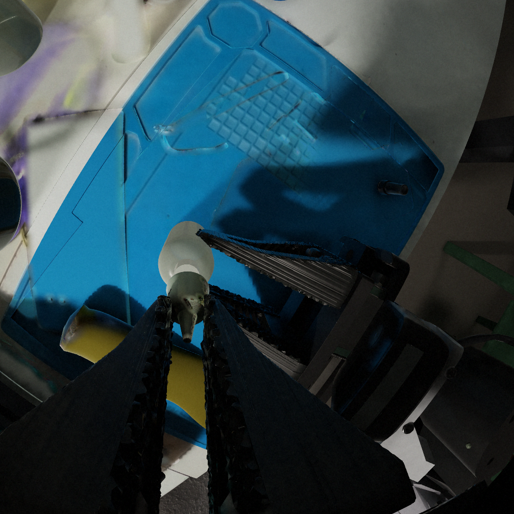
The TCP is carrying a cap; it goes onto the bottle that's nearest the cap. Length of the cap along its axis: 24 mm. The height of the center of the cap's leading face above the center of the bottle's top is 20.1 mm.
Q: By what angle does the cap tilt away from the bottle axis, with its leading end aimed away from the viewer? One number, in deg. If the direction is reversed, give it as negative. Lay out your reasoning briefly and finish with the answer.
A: Leading end at (187, 288)
20 mm back along its center line: (187, 330)
If it were straight, that would be at (186, 312)
The difference has a component of 20.3 px away from the viewer
At about 3.03 px/mm, that's 20.3 / 3.03 = 6.7 mm
Its rear end leans asin(6.7 / 20) = 20° that way, so its leading end points toward the viewer
Answer: -20

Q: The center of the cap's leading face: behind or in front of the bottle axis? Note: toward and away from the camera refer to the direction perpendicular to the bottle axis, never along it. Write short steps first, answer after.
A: Leading end at (187, 288), bottle at (186, 276)
Gap along the axis ≈ 20.1 mm
Pushed straight on, it lands at (188, 271)
Its miss has a component of 5.9 px toward the viewer
Scale that way ≈ 2.31 px/mm
Offset = 5.9 / 2.31 = 2.6 mm
Answer: in front

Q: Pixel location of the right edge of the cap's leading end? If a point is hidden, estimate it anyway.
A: (209, 288)

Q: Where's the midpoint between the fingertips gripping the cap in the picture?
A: (187, 311)

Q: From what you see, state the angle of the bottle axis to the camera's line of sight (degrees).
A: 18 deg

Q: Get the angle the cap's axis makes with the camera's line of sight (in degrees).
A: 40 deg

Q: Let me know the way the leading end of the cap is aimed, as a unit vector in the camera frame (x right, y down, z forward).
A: [0.00, -0.45, 0.89]
